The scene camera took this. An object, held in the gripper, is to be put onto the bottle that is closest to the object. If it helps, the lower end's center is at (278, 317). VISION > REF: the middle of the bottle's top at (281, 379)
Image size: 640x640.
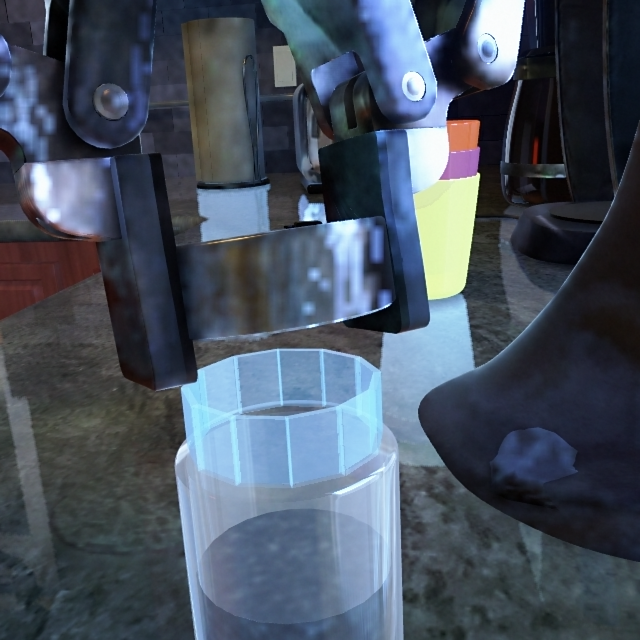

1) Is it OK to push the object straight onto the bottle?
Not yet. Swing the object's back end 4.8° right and 9.4° towards the camera, pivoting on its lower end. Then push it straight on.
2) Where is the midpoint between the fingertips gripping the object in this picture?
(280, 361)
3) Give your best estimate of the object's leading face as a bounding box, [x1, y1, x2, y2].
[159, 297, 396, 342]
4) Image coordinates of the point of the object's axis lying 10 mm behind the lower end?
(270, 263)
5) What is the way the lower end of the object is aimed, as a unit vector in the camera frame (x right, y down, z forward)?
[0.15, 0.98, 0.12]
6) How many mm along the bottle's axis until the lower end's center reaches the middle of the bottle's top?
11.9 mm
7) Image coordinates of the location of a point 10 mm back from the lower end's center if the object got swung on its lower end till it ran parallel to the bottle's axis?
(274, 263)
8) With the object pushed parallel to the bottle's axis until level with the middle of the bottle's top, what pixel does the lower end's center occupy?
(283, 379)
